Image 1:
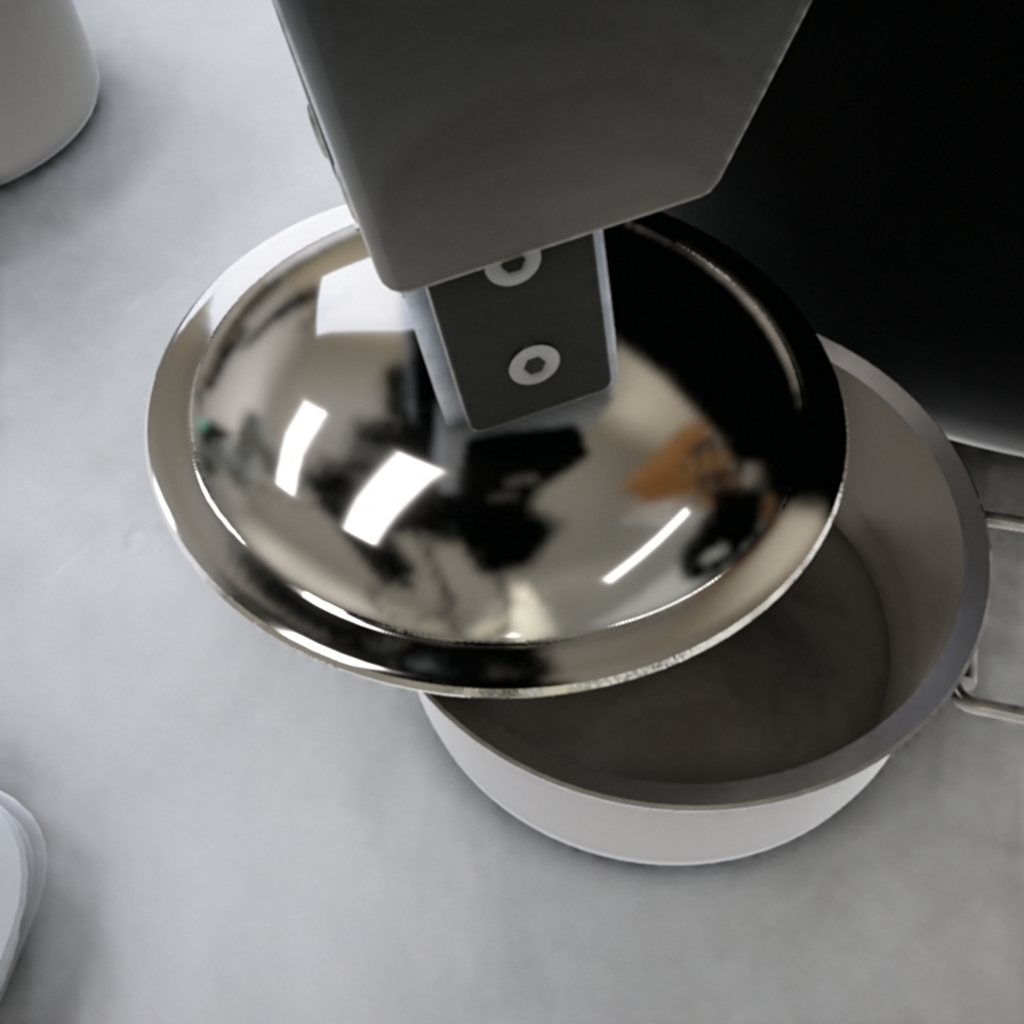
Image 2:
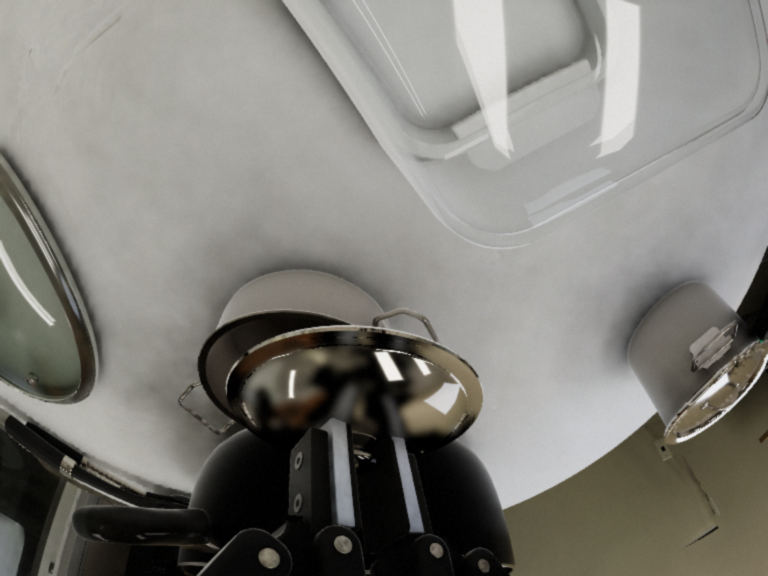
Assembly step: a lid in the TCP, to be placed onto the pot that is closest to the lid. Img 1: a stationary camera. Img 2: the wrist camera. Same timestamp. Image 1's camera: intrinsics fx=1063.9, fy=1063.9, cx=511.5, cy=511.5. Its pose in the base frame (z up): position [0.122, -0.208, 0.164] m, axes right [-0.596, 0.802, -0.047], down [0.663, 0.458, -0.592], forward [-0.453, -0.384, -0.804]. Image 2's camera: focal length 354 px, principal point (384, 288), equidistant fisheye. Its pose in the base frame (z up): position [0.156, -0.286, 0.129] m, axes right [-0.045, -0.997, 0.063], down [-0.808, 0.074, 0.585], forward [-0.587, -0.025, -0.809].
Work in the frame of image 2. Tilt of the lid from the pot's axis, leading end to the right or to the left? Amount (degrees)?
right, 1°
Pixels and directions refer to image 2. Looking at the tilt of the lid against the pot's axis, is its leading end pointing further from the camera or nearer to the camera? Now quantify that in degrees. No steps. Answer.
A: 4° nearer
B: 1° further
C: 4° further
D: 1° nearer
A
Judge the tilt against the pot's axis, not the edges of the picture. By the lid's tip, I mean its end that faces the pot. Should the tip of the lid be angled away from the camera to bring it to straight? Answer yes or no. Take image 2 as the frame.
yes
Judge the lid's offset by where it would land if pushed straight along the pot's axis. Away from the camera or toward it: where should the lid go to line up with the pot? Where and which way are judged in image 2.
Away from it
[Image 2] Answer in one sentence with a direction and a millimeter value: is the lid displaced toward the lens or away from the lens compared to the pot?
It is displaced 12.7 mm toward the lens.
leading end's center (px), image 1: (499, 401)
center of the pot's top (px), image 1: (670, 511)
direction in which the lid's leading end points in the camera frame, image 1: [-0.02, 0.62, 0.79]
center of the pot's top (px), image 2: (299, 392)
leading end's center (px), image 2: (354, 410)
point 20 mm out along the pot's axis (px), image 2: (294, 431)
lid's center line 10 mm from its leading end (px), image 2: (353, 433)
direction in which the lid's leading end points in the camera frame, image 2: [-0.03, -0.64, 0.77]
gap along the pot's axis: 0.0160 m
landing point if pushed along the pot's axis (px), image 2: (353, 378)
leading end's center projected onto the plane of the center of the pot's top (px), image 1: (505, 471)
